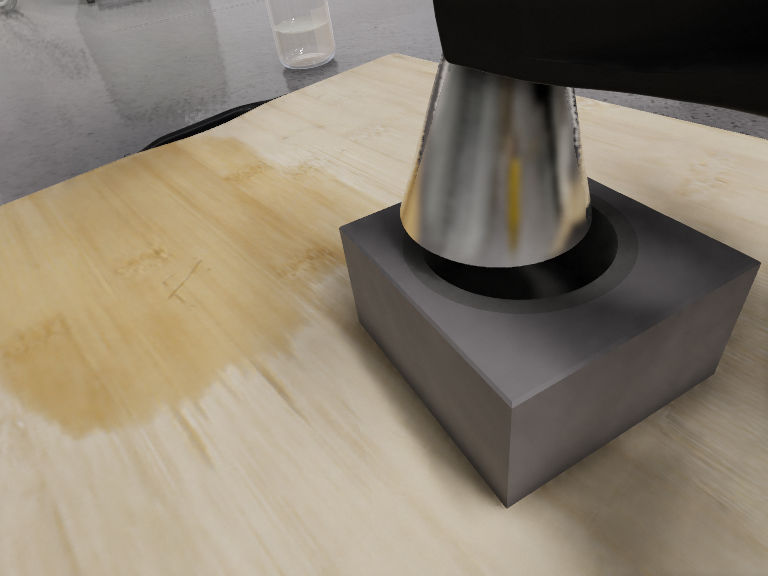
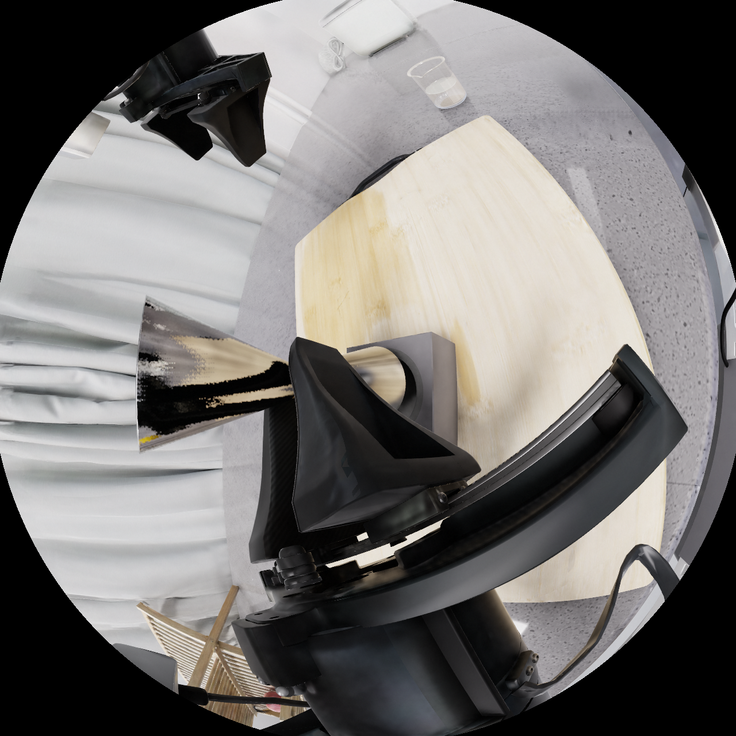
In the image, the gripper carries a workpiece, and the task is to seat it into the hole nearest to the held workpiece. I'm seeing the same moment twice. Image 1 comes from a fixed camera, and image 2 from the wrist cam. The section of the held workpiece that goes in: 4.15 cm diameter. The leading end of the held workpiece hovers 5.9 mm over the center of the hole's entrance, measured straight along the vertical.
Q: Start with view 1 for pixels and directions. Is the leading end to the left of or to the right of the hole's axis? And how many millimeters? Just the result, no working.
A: left, 5 mm
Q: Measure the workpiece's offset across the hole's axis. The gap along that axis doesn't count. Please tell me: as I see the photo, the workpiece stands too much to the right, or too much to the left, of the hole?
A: Too much to the left
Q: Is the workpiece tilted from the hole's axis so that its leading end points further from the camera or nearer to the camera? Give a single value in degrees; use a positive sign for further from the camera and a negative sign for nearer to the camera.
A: +1
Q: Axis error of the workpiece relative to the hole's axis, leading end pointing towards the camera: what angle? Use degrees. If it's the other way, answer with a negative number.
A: -1
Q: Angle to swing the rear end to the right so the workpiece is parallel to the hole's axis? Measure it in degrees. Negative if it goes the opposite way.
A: -3
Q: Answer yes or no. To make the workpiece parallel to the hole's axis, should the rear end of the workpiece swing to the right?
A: no
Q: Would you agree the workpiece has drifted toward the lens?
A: No
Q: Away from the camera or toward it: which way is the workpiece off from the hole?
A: away
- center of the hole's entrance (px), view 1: (514, 236)
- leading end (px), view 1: (493, 208)
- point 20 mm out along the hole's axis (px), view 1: (518, 154)
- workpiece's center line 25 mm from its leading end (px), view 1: (500, 97)
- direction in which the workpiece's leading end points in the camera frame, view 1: [0.08, 0.74, 0.67]
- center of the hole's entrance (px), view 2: (383, 392)
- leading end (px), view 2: (373, 384)
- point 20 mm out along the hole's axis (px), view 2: (359, 391)
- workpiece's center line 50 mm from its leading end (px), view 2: (298, 381)
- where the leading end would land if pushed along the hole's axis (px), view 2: (380, 384)
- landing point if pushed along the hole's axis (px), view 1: (493, 230)
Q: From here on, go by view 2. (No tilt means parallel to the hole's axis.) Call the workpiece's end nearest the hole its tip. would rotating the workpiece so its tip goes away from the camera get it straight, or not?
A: no
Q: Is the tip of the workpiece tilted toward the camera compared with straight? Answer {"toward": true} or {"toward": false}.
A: {"toward": false}
